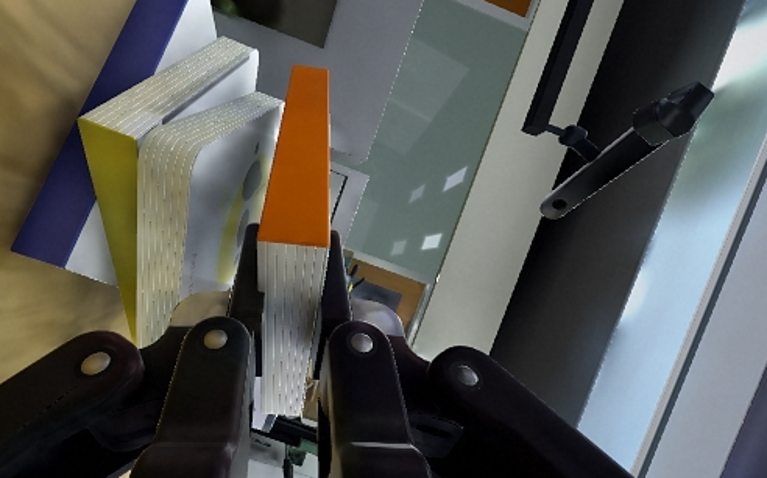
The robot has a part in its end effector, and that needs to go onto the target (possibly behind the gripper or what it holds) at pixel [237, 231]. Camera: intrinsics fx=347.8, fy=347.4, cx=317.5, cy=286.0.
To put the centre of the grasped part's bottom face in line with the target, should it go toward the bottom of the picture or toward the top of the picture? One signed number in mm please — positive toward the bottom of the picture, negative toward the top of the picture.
1.0
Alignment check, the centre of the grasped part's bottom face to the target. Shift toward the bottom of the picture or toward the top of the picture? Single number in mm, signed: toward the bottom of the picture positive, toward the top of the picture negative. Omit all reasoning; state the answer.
1.0
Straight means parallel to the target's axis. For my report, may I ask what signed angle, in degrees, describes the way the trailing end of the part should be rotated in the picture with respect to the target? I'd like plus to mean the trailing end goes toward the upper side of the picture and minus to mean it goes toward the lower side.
-14°
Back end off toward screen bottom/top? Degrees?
Toward screen top, 14°
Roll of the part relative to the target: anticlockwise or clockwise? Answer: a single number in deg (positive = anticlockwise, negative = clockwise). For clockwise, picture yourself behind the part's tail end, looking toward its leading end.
12
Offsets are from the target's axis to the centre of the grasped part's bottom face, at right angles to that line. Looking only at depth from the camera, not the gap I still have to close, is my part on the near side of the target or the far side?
It's on the near side.
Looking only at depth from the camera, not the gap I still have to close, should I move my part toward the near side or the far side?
Toward the far side.
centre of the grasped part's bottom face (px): (275, 241)
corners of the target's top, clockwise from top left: (195, 154), (289, 98), (253, 259), (173, 396)
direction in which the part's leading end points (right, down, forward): [-0.99, -0.08, -0.06]
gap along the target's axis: 16.7 mm
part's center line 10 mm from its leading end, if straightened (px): (300, 250)
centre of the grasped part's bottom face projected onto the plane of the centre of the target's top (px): (232, 227)
